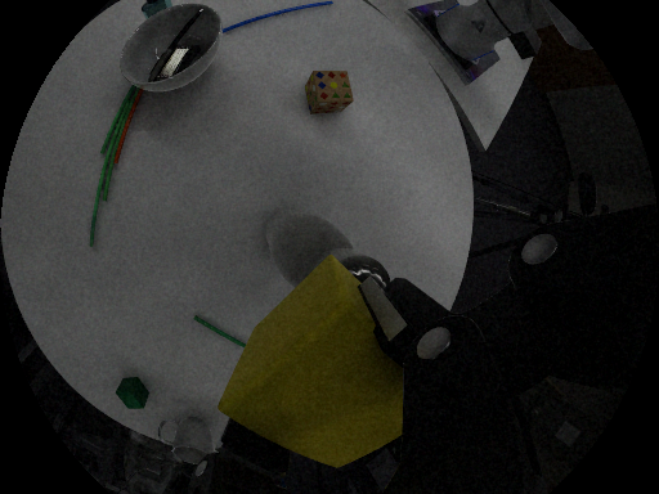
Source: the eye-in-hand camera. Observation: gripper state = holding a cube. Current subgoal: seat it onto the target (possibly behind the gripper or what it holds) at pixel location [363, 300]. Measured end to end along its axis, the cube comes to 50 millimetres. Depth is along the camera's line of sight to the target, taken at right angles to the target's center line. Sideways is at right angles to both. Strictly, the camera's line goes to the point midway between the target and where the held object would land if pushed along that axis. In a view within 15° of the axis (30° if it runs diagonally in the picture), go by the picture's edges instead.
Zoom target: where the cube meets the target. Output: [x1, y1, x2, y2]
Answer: [150, 180, 460, 490]
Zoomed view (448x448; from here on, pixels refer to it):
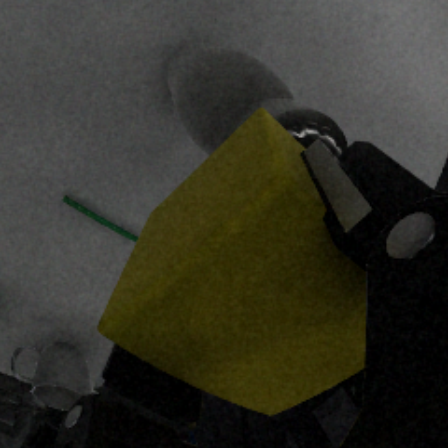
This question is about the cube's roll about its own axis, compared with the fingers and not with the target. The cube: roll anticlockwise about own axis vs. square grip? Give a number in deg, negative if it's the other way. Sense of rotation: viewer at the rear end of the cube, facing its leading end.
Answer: 1.8
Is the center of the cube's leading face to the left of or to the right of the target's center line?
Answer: left
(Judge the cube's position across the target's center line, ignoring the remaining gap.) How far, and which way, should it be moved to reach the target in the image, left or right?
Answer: 20.7 mm right
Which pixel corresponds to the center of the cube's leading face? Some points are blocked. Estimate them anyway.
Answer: (259, 215)
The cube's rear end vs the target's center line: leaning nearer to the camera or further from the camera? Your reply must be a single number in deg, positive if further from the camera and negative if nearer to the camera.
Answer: -11.4
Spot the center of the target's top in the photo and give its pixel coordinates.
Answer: (308, 174)
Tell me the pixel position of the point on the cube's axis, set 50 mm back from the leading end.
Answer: (276, 342)
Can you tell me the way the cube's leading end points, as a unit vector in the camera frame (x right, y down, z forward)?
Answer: [-0.06, -0.16, 0.99]
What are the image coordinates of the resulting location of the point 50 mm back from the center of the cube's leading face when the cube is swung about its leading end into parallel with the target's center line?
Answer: (342, 335)
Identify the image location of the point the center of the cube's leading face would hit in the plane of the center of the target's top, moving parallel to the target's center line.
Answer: (250, 199)
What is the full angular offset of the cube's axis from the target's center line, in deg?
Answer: 15.4 degrees
